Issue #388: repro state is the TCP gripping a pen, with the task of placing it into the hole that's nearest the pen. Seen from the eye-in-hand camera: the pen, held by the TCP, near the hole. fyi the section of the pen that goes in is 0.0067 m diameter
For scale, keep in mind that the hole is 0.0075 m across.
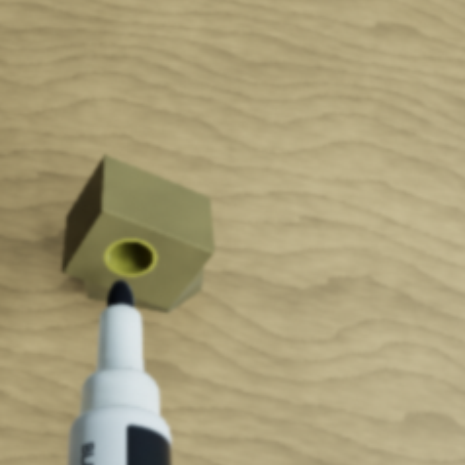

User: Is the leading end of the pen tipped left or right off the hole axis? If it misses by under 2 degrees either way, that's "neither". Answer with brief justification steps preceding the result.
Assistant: Leading end at (120, 281)
30 mm back along its center line: (119, 444)
If it were straight, that would be at (117, 435)
The difference has a component of 1.6 px right
At about 7.09 px/mm, that's 1.6 / 7.09 = 0.2 mm
Its tail end leans asin(0.2 / 30) = 0° that way
Answer: neither

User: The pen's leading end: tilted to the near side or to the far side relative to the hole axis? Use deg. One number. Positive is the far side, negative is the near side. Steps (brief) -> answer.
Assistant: If it were straight, the pen would be seen about 46° from end-on
It's seen about 50° from end-on
Its tail end leans 50 - 46 = 4° to the far side, so its leading end points to the near side
Answer: -4

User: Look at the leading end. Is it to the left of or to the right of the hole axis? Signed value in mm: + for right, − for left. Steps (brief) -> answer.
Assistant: Leading end at (120, 281), hole at (130, 258)
Gap along the axis ≈ 5.9 mm
Pushed straight in, it lands at (121, 256)
Its miss has a component of 9.4 px left
Scale that way ≈ 6.02 px/mm
Offset = 9.4 / 6.02 = 1.6 mm
Answer: -1.6

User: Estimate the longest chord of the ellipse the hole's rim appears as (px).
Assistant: 45

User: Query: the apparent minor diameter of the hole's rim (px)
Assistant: 32

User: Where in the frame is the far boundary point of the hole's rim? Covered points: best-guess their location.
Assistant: (130, 273)
